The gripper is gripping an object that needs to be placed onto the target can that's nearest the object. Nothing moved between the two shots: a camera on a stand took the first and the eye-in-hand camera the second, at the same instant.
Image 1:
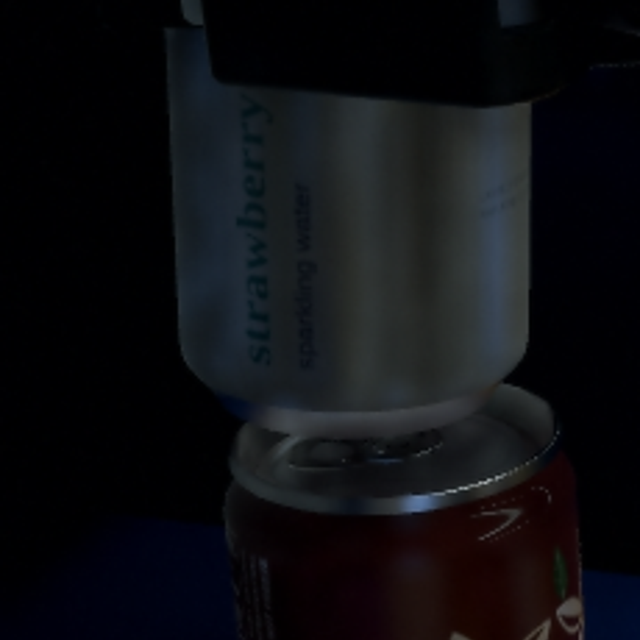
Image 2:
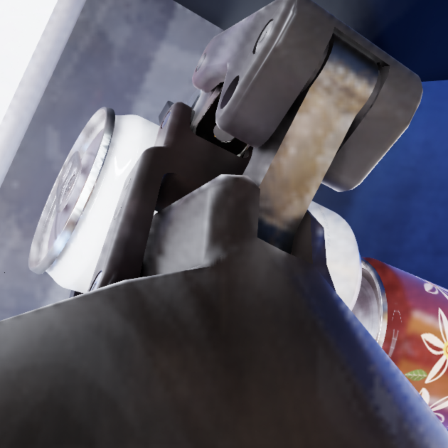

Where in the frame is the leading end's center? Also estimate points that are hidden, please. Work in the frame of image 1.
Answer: [356, 387]
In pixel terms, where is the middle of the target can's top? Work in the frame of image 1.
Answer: [396, 432]
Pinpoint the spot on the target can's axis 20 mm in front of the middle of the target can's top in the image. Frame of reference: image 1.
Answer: [387, 316]
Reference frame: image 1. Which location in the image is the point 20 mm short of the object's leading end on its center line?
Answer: [355, 274]
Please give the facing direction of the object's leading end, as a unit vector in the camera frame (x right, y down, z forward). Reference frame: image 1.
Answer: [-0.04, 0.94, 0.34]
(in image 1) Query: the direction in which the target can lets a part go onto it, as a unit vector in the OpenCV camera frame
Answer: [0.03, 0.94, 0.34]
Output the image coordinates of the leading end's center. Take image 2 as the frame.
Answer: [320, 282]
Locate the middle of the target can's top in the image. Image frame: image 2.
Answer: [330, 320]
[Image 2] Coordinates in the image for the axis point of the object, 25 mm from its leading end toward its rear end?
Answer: [272, 264]
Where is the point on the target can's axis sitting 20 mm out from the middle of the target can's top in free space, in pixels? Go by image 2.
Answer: [289, 306]
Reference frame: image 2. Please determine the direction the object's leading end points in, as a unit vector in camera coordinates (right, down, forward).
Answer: [0.79, 0.39, 0.47]
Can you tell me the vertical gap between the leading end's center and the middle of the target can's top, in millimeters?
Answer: 2.5
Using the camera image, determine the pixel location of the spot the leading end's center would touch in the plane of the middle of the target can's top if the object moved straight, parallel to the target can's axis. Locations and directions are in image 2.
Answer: [324, 284]
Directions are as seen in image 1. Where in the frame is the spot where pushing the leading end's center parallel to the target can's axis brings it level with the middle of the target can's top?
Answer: [358, 401]
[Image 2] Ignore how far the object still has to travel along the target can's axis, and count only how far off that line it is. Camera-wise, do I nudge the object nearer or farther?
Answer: nearer
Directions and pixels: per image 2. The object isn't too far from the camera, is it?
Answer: Yes, it is.
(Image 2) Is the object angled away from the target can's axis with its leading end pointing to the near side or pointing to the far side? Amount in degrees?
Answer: 4° to the far side
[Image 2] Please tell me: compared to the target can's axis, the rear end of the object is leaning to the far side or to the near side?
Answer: near side
